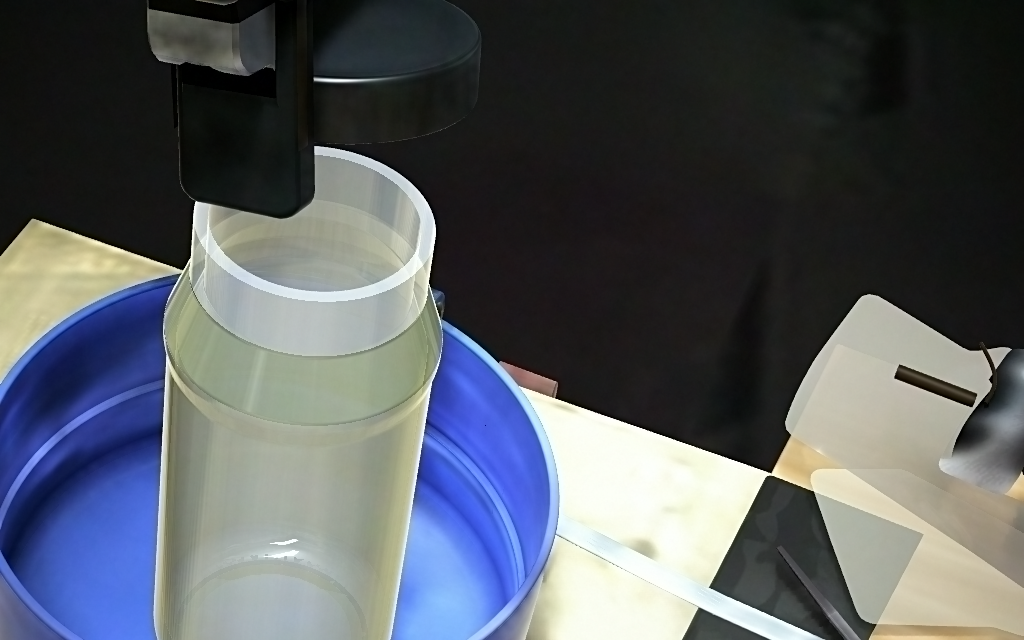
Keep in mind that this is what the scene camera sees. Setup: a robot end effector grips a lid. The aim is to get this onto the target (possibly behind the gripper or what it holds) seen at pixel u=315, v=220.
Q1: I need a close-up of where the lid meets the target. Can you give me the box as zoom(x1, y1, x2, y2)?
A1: zoom(110, 0, 600, 490)
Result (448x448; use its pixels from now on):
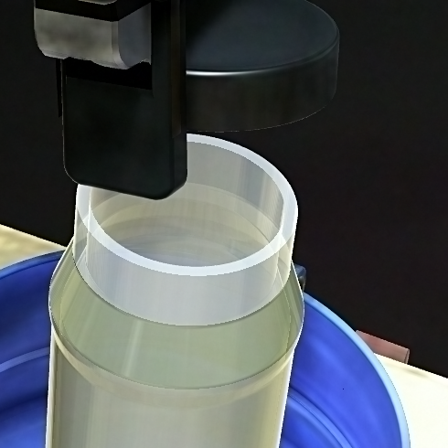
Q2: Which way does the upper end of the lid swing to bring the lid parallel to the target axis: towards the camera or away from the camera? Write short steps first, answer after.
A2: If it were straight, the lid would be seen about 54° from end-on
It's seen about 68° from end-on
Its upper end leans 68 - 54 = 14° away from the camera, so its bottom points towards the camera
=> towards
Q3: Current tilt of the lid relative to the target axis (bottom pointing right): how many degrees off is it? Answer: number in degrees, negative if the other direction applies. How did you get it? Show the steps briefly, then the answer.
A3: Bottom at (203, 79)
10 mm back along its center line: (205, 29)
If it were straight, that would be at (207, 35)
The difference has a component of 3.0 px left
At about 5.44 px/mm, that's 3.0 / 5.44 = 0.6 mm
Its upper end leans asin(0.6 / 10) = 3° that way, so its bottom points right
=> +3
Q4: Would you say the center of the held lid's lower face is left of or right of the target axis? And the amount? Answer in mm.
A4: 0.5 mm right
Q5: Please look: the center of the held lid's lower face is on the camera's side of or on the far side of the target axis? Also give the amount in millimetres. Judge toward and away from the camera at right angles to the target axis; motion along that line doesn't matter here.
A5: 24.6 mm to the far side
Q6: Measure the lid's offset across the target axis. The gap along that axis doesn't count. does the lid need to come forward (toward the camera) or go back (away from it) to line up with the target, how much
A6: forward, 24.6 mm
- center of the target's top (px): (187, 201)
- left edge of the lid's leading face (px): (69, 71)
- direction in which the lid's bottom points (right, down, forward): [-0.08, 0.89, 0.46]
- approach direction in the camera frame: [-0.13, 0.74, 0.66]
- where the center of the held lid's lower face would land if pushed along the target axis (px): (198, 120)
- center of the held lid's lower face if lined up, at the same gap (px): (192, 160)
